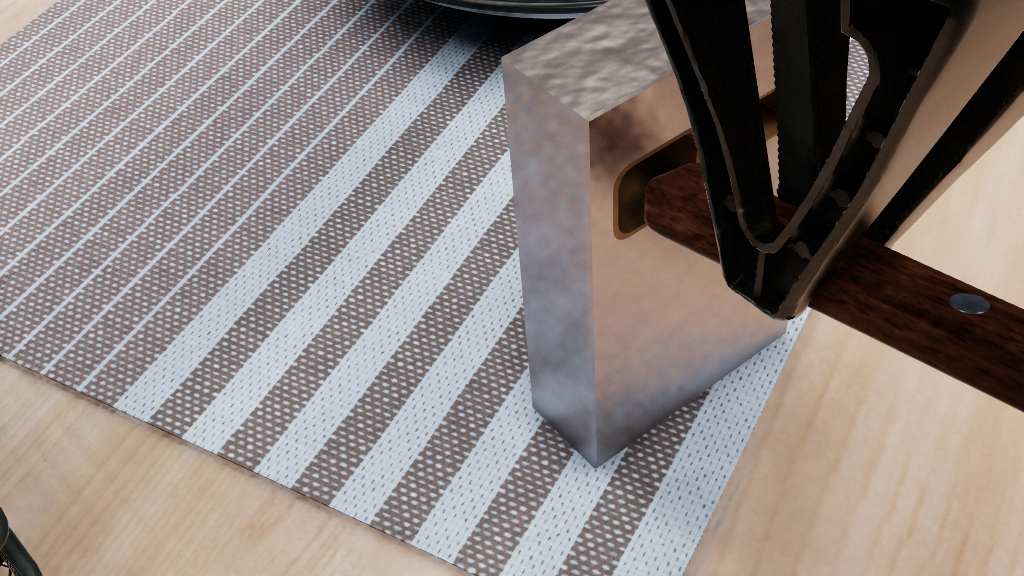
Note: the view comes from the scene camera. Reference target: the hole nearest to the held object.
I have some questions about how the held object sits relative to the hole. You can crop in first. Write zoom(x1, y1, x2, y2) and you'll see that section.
zoom(580, 50, 930, 400)
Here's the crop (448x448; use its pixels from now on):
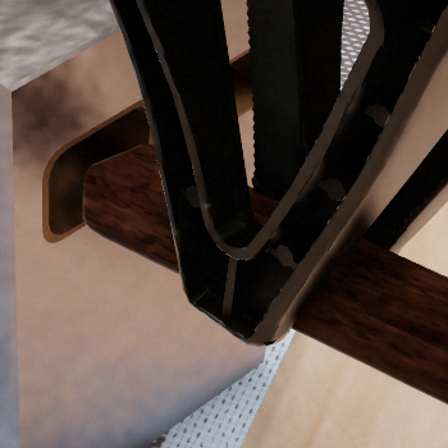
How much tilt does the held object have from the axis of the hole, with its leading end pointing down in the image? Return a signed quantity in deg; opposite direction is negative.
9
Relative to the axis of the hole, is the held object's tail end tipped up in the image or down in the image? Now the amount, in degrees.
9° up
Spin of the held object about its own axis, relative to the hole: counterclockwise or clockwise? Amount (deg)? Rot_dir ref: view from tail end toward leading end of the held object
12° clockwise
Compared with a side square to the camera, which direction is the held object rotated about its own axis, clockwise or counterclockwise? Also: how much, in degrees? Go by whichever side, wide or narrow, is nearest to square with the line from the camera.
35° counterclockwise
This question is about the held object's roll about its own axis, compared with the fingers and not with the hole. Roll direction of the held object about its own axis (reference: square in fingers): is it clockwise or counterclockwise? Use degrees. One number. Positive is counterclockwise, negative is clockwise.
0
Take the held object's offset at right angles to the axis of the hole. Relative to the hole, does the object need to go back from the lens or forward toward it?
Back from the lens, 3 mm.
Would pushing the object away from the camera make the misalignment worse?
No
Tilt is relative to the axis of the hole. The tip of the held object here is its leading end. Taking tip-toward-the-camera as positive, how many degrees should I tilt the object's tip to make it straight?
8 degrees
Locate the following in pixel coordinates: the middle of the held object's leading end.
(113, 182)
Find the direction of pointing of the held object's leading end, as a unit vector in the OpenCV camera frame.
[-0.62, -0.39, 0.68]
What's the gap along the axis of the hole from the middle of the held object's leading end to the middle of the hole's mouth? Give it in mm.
5 mm
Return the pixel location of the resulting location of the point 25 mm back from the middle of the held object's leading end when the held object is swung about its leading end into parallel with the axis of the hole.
(238, 275)
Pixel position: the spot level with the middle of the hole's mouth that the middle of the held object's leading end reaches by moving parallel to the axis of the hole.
(90, 165)
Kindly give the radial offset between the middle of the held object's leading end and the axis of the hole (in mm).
3
